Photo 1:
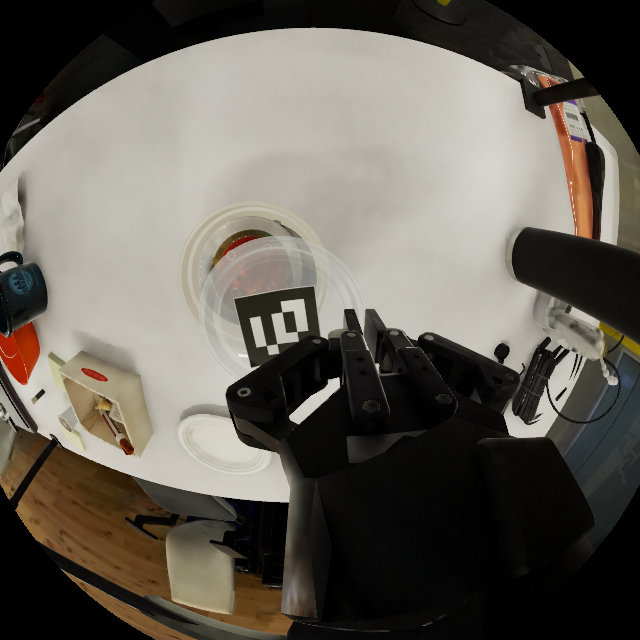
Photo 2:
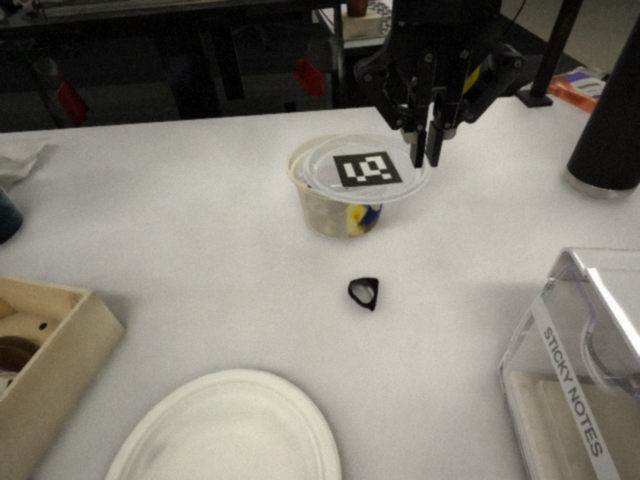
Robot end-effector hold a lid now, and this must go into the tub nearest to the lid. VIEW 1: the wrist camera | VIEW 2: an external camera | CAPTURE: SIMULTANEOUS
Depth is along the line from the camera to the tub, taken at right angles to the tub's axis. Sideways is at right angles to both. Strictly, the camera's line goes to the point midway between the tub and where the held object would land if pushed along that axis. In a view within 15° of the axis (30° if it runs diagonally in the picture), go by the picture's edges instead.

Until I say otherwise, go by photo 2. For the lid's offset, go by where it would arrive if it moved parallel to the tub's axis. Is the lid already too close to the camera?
Yes
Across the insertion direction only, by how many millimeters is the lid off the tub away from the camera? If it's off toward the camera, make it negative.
-25.5 mm
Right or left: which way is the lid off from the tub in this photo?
It's off to the right.
